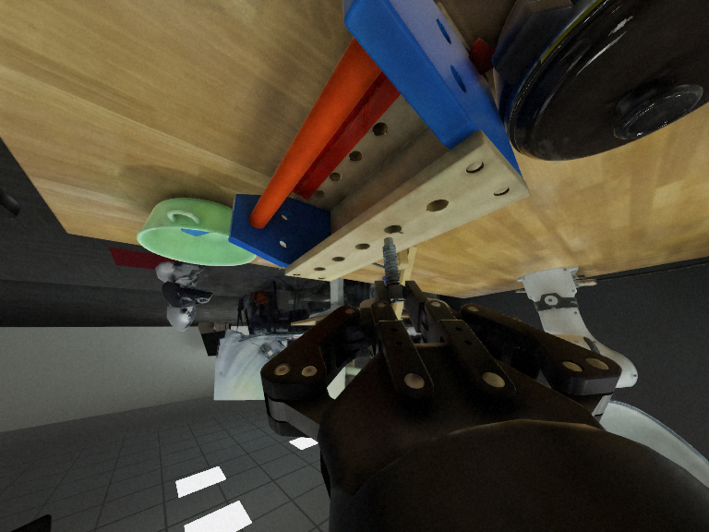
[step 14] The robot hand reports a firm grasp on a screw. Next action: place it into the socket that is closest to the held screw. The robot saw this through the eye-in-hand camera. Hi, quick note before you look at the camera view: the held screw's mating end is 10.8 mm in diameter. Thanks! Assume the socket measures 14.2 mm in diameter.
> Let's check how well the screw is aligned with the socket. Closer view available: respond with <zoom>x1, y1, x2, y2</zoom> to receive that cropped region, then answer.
<zoom>350, 200, 450, 300</zoom>
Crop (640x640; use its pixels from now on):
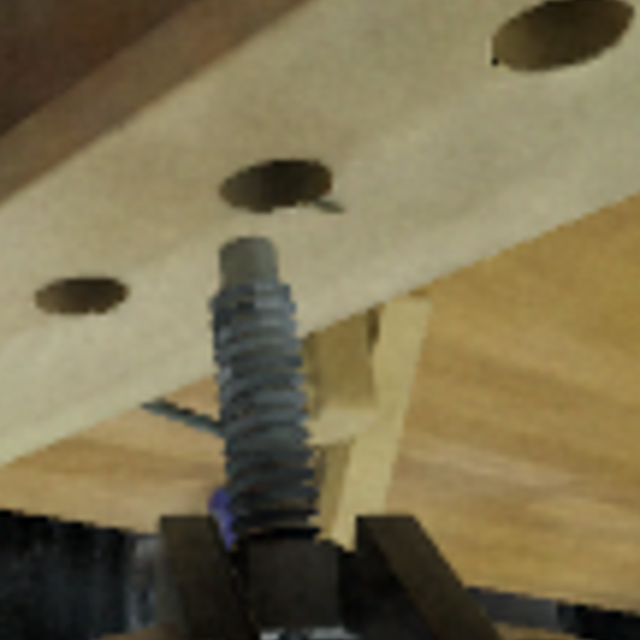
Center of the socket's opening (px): x=276, y=187
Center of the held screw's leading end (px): x=246, y=246
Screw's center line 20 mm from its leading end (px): x=261, y=393
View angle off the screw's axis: 64.7°
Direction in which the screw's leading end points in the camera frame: [-0.04, -0.94, 0.33]
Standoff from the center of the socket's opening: 0.007 m
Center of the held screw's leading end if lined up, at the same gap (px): x=282, y=234
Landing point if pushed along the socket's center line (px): x=241, y=200
